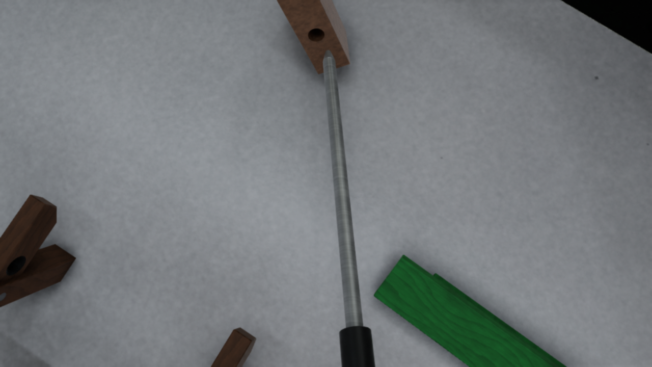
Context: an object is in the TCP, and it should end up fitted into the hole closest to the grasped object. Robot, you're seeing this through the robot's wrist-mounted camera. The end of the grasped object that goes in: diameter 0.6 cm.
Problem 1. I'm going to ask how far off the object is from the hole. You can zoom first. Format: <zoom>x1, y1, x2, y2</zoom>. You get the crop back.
<zoom>290, 0, 390, 100</zoom>
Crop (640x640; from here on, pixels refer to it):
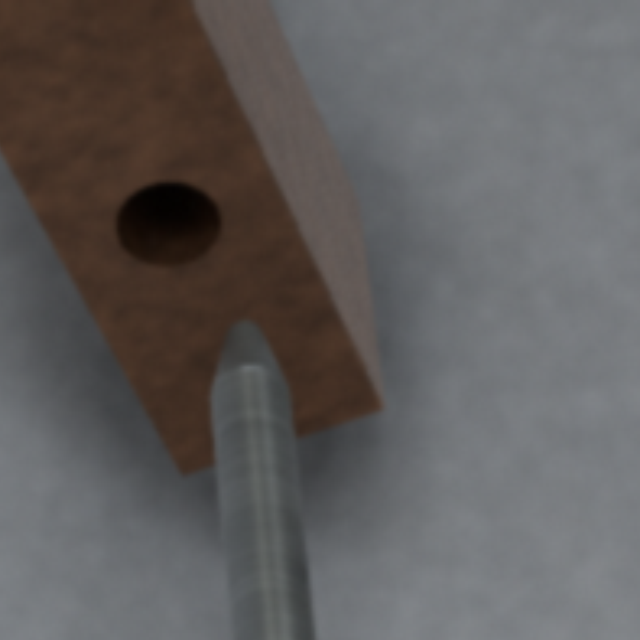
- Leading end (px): [244, 332]
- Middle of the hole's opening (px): [168, 224]
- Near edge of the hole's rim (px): [164, 182]
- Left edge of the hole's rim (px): [115, 229]
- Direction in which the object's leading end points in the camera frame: [-0.06, -0.83, 0.55]
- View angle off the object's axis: 42°
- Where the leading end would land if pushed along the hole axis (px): [230, 183]
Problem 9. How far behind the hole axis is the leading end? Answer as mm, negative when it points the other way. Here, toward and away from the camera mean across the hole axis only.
-3.6
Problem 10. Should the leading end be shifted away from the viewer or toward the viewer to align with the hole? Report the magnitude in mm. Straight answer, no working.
Away, 3.6 mm
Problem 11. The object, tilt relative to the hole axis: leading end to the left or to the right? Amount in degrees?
0°
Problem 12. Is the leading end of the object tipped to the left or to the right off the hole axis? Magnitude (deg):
0°
